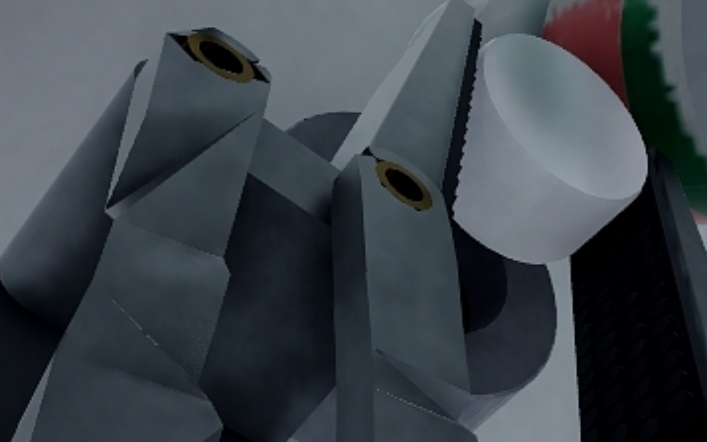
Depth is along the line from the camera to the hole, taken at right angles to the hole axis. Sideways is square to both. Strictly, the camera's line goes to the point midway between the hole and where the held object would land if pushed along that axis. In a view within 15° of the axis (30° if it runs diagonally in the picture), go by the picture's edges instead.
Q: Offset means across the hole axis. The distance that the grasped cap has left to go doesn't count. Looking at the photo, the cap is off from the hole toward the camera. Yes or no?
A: Yes

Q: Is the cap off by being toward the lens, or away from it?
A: Toward the lens, 2.0 mm.

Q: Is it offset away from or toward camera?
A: Toward

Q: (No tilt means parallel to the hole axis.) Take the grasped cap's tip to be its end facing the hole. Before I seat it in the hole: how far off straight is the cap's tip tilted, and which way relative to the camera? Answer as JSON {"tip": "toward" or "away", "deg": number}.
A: {"tip": "away", "deg": 3}

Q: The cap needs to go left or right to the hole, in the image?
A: Left

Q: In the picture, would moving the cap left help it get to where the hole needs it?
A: Yes

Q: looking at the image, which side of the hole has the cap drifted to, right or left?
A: right
